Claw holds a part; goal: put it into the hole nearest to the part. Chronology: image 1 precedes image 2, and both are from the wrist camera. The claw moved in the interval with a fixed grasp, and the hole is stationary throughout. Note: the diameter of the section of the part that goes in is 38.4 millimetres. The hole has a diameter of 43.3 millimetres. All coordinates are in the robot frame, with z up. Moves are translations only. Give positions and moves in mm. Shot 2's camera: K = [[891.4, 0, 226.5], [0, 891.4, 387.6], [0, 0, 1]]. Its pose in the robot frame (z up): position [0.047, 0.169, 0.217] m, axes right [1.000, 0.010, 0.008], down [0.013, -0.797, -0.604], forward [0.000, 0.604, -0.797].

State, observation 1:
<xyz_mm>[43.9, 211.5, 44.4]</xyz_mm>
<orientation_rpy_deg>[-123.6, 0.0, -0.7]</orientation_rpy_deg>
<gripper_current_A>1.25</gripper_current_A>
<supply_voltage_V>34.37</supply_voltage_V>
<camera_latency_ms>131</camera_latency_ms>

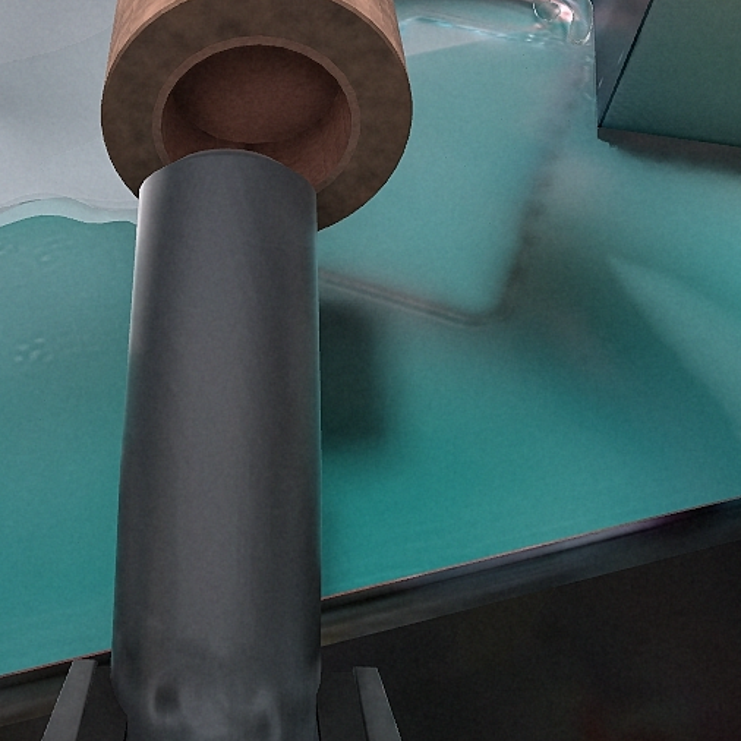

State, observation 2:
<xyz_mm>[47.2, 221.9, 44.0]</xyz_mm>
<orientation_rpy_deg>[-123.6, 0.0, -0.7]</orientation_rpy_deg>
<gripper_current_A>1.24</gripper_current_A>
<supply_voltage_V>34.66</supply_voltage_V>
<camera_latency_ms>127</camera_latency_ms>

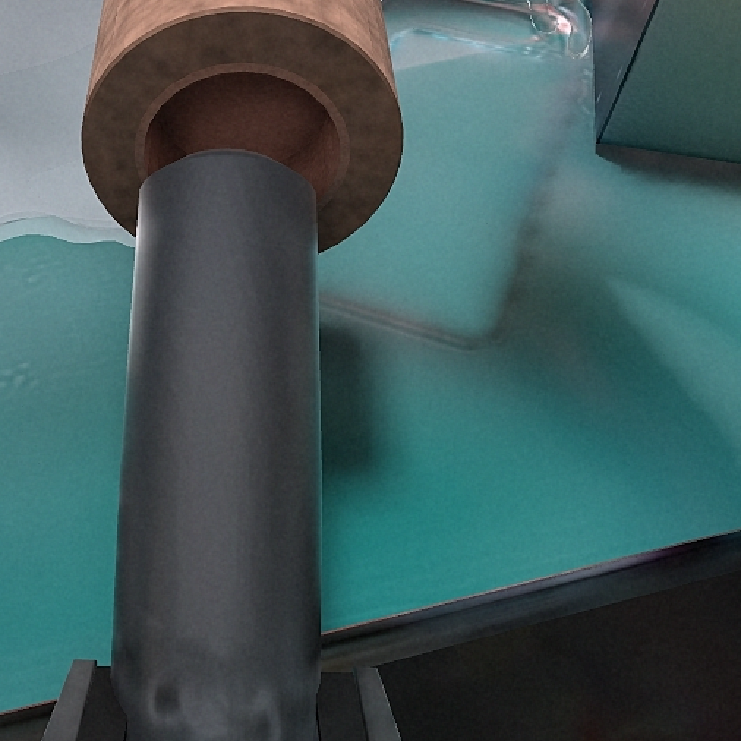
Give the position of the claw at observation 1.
[43.9, 211.5, 44.4]
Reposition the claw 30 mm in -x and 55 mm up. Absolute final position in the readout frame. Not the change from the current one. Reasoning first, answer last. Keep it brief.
Now at [47.2, 221.9, 44.0]
Move by [-30.0, 0.0, 55.0]
x: 47.2 - 30.0 = 17.2
y: 221.9 + 0.0 = 221.9
z: 44.0 + 55.0 = 99.0
Final answer: [17.2, 221.9, 99.0]
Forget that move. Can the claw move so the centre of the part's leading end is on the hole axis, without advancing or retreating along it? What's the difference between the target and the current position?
[2.9, 0.0, -0.4]
